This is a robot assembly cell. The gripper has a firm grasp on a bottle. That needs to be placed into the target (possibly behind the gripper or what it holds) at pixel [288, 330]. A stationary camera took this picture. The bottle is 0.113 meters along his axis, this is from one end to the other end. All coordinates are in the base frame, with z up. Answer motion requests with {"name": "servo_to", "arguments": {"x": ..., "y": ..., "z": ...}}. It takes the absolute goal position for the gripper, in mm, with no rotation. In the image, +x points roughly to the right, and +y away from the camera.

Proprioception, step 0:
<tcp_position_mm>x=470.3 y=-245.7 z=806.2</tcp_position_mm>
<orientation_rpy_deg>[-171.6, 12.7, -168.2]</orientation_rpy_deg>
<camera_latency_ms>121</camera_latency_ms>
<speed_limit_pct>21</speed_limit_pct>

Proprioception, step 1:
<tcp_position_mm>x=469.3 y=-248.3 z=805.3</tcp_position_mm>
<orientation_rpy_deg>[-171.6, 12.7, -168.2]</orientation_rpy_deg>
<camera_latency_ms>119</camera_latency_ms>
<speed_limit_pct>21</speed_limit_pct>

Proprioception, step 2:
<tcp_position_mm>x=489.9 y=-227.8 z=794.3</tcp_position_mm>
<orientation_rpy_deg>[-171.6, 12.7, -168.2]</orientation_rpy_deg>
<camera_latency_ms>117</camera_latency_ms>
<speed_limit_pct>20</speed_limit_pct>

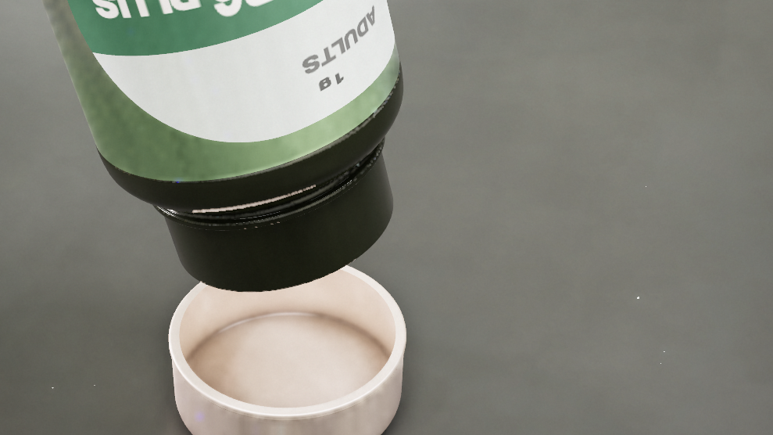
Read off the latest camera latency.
117 ms

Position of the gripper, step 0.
x=470.3 y=-245.7 z=806.2

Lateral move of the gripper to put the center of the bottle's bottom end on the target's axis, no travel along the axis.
{"name": "servo_to", "arguments": {"x": 490.2, "y": -231.5, "z": 794.3}}
